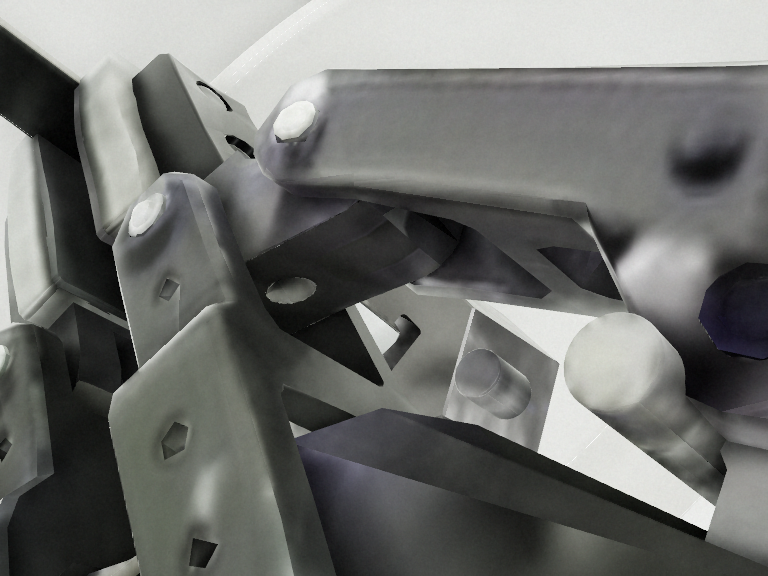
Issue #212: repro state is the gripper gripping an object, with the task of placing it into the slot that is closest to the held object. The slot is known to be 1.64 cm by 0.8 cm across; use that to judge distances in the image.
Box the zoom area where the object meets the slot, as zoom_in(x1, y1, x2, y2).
zoom_in(300, 260, 480, 440)
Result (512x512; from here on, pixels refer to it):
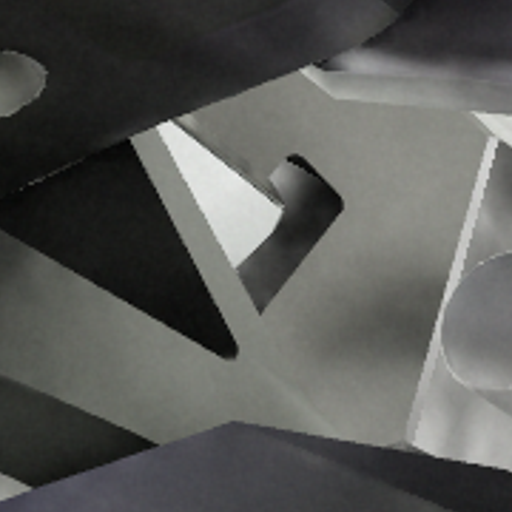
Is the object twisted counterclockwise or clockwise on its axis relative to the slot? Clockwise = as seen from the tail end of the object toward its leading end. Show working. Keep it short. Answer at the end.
Across its leading end, its midline runs from (169, 305) to (288, 199)
Matched to the slot, that would run from (174, 313) to (283, 193)
So it's rolled about 9° clockwise
So: clockwise
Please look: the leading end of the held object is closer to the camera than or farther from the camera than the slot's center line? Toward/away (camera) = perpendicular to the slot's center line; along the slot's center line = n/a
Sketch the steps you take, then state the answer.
Leading end at (228, 253), slot at (250, 263)
Gap along the axis ≈ 6.6 mm
Pushed straight in, it lands at (289, 285)
Its miss has a component of 44.7 px closer to the camera
Scale that way ≈ 9.78 px/mm
Offset = 44.7 / 9.78 = 4.6 mm
So: closer
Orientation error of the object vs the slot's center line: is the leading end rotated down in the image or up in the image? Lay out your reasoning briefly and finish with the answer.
Leading end at (228, 253)
10 mm back along its center line: (135, 183)
If it were straight, that would be at (130, 201)
The difference has a component of 17.9 px up in the image
At about 15.22 px/mm, that's 17.9 / 15.22 = 1.2 mm
Its tail end leans asin(1.2 / 10) = 7° that way, so its leading end points down in the image
So: down
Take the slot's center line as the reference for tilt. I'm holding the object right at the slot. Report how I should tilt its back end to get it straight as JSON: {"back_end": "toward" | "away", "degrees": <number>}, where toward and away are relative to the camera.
{"back_end": "toward", "degrees": 3}
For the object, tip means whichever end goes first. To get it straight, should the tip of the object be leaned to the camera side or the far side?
Lean it 3° to the far side.
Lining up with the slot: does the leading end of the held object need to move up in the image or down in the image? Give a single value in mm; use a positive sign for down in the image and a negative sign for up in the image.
-0.1
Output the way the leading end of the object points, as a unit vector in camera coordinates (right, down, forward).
[0.61, 0.50, 0.61]
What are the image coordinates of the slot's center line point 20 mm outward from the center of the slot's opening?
(56, 161)
